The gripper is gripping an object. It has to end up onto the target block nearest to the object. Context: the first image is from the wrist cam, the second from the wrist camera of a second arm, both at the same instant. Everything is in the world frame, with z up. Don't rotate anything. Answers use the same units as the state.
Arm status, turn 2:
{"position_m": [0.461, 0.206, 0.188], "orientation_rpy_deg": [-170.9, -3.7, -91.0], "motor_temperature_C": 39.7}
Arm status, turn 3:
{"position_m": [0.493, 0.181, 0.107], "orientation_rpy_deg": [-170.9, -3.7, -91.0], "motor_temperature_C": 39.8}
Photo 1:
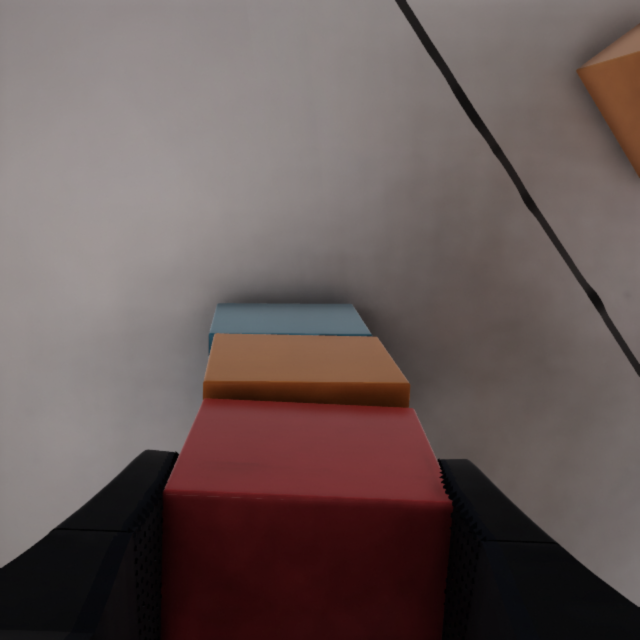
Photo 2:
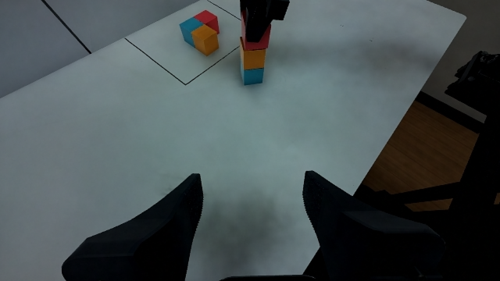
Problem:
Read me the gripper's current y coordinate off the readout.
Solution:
0.181 m

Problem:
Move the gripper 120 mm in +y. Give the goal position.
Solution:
[0.493, 0.301, 0.107]

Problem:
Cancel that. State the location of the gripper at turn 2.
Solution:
[0.461, 0.206, 0.188]
